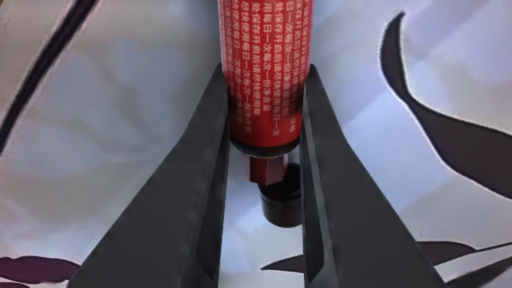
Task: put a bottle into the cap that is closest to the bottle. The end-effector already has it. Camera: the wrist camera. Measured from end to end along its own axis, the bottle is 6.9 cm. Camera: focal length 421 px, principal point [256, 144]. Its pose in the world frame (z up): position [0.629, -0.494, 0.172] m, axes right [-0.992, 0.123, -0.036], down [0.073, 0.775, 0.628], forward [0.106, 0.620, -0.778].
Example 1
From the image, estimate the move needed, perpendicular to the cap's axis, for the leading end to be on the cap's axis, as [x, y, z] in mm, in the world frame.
[-6.5, 0.0, -1.8]
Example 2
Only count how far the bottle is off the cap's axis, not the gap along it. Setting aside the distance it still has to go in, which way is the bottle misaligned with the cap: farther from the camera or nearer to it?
Nearer
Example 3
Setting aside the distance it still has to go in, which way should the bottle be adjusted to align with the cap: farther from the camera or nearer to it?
Farther
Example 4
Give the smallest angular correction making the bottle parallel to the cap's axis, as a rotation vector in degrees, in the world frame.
[-1, 0, 7]
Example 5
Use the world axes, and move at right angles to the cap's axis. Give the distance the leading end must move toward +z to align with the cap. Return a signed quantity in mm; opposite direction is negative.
-1.8
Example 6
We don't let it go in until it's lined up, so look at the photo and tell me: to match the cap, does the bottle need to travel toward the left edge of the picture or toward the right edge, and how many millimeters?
Toward the right edge, 6.6 mm
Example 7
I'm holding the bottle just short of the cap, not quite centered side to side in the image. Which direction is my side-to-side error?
Leftward.
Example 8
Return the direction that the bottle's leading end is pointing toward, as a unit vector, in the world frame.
[0.12, 0.99, 0.02]
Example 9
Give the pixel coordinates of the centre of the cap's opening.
[284, 178]
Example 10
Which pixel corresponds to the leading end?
[264, 170]
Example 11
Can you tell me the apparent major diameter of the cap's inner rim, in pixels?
42 px
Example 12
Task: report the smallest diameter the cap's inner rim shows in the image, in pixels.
29 px
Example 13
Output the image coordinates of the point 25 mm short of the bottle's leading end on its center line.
[265, 110]
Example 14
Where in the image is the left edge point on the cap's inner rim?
[263, 181]
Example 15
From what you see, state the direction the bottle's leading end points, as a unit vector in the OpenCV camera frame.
[0.01, 0.79, 0.62]
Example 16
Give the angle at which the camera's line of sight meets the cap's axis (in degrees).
46°
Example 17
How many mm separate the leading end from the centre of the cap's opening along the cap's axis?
6.3 mm
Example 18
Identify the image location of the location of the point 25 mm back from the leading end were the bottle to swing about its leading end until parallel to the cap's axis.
[256, 111]
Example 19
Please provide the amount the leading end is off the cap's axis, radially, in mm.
6.7 mm
